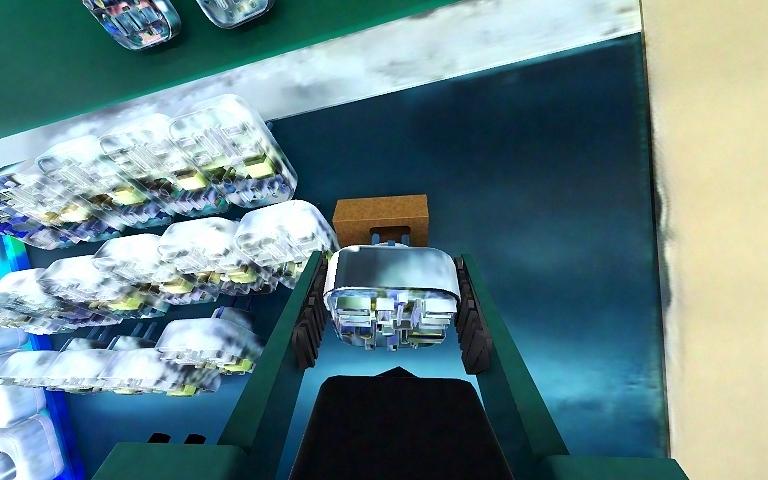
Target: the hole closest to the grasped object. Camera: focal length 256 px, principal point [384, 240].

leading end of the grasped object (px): [390, 234]
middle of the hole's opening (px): [390, 231]
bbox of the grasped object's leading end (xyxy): [373, 232, 408, 237]
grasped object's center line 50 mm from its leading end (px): [389, 308]
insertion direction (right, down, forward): [0.04, -0.71, 0.70]
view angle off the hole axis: 43.6 deg
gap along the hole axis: 1.1 mm
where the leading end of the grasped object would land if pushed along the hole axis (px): [390, 233]
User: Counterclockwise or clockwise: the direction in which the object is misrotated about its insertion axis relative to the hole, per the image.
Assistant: clockwise
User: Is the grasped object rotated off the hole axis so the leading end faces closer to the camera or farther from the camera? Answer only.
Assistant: closer
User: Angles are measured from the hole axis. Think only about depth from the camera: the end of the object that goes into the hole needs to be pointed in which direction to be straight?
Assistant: Away from the camera
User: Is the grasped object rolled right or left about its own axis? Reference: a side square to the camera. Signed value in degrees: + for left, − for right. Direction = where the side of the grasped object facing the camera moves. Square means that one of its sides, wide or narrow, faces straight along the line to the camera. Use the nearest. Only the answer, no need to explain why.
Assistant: -1.7
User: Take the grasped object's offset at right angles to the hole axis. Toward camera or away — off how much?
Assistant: 2.2 mm away from the camera.
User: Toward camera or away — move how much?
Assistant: 2.2 mm toward the camera.
